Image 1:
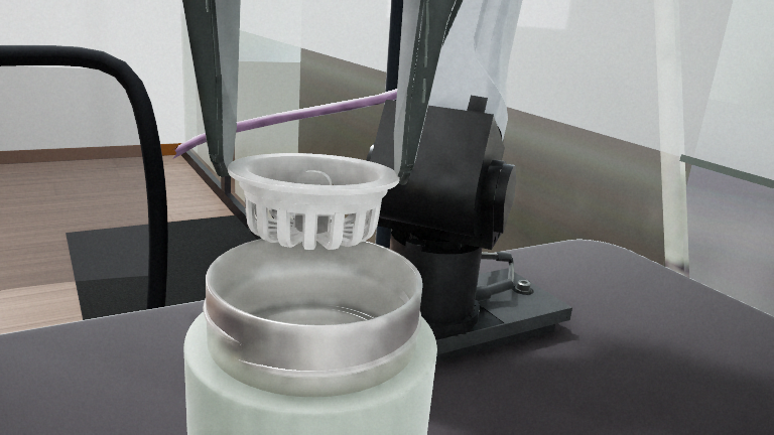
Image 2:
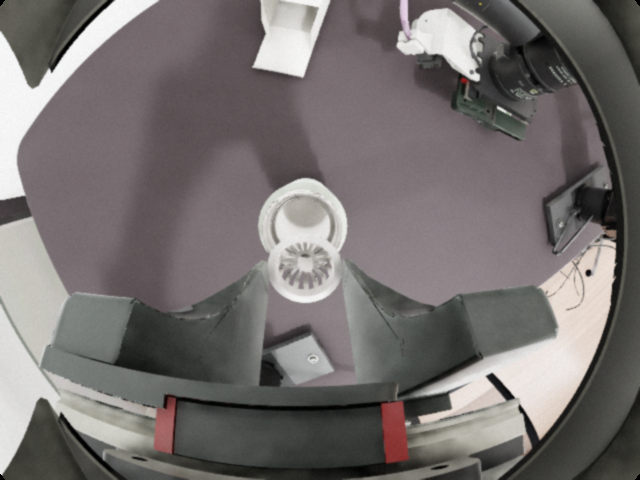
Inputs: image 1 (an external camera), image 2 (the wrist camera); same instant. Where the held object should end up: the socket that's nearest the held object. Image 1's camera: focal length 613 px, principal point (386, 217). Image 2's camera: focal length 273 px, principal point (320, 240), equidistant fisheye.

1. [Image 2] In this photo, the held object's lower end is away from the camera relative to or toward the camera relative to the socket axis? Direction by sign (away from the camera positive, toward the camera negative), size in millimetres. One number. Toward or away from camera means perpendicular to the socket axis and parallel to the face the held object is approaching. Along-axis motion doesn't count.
15.6
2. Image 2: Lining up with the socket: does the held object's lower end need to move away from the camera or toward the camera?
toward
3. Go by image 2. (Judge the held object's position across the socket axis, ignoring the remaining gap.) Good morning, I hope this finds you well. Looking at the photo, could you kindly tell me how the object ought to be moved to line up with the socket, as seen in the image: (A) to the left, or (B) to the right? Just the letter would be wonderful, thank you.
A
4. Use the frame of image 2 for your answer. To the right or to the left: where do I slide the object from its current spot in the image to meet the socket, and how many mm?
To the left, 3.7 mm
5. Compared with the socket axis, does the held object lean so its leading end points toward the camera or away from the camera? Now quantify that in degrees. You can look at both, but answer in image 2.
4.1° toward
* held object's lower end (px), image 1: (311, 234)
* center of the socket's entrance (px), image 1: (316, 272)
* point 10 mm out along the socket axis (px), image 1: (318, 233)
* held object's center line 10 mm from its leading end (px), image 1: (313, 196)
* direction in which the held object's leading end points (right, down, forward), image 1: [-0.08, 0.96, 0.27]
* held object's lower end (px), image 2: (305, 259)
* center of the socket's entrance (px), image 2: (301, 232)
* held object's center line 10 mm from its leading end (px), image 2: (305, 265)
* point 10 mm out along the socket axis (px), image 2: (301, 236)
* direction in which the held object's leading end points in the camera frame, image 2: [-0.03, -0.31, 0.95]
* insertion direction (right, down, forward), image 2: [-0.03, -0.24, 0.97]
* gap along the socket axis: 3.5 mm
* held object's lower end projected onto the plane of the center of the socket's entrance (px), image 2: (305, 257)
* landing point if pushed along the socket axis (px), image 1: (311, 246)
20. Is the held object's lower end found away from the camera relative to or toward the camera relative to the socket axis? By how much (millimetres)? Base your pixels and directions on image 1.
15.9 mm away
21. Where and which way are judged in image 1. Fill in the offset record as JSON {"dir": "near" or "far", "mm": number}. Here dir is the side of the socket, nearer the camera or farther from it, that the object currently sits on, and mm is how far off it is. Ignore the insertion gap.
{"dir": "far", "mm": 15.9}
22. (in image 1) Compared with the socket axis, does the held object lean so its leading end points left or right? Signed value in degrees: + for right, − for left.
-0.7
